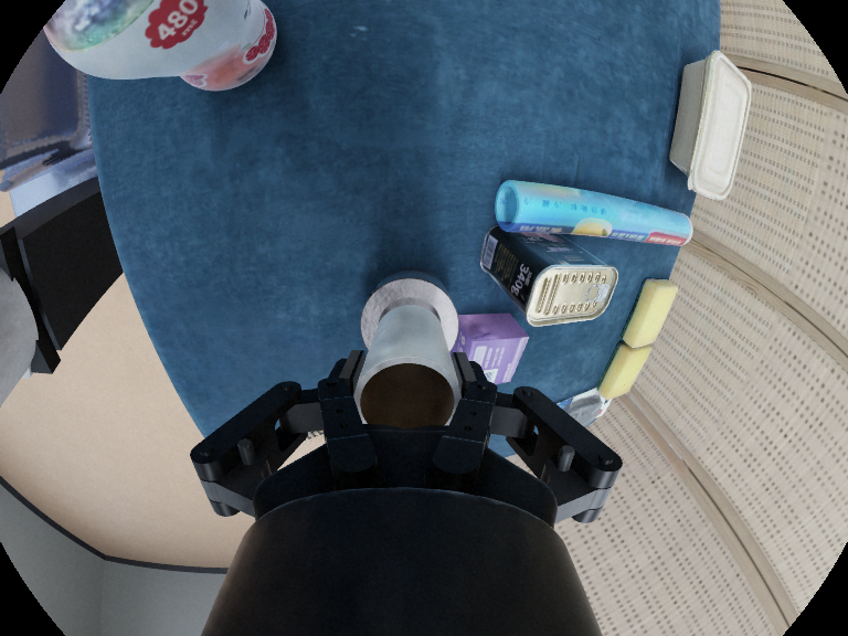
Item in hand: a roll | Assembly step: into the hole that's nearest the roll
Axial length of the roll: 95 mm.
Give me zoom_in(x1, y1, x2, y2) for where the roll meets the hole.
zoom_in(330, 230, 500, 400)
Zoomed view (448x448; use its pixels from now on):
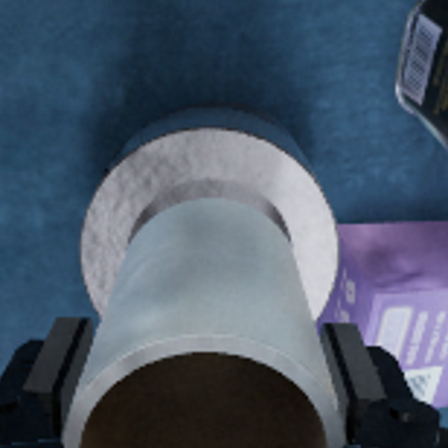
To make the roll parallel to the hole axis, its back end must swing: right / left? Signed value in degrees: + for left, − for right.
0
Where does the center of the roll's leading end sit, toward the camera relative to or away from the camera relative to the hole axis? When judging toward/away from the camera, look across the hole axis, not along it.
Toward
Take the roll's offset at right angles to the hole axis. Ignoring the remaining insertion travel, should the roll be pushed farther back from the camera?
Yes.
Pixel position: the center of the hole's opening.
(209, 256)
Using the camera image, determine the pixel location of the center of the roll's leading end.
(208, 281)
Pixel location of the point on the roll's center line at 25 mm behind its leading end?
(207, 313)
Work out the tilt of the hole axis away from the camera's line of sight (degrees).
17
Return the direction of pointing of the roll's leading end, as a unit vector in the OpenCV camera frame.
[-0.03, -0.26, 0.97]
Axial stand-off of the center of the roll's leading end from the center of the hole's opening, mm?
Can't tell exactly at this size: probably 27 to 55 mm. A closer look would settle it.
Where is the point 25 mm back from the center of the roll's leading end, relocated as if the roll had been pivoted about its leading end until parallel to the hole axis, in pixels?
(207, 315)
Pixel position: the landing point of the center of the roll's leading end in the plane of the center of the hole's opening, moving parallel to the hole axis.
(209, 246)
